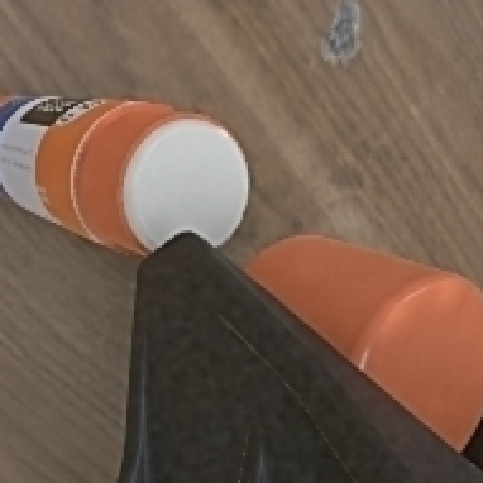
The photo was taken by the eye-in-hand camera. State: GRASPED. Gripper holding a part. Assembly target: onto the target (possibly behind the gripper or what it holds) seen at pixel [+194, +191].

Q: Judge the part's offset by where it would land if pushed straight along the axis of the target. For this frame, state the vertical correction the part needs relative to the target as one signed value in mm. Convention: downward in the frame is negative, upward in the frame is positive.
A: +14.6 mm
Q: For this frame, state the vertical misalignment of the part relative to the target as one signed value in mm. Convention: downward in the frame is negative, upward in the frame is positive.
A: -14.6 mm
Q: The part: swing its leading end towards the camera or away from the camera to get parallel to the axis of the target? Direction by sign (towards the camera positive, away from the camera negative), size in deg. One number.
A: 0
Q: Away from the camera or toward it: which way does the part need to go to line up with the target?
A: toward
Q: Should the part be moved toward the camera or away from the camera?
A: toward the camera
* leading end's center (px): [295, 334]
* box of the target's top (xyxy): [130, 120, 252, 262]
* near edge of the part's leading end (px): [217, 312]
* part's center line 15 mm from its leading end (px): [374, 368]
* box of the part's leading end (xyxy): [210, 234, 368, 427]
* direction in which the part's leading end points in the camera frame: [-0.59, -0.15, 0.79]
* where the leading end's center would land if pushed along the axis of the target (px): [192, 288]
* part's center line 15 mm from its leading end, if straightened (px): [374, 368]
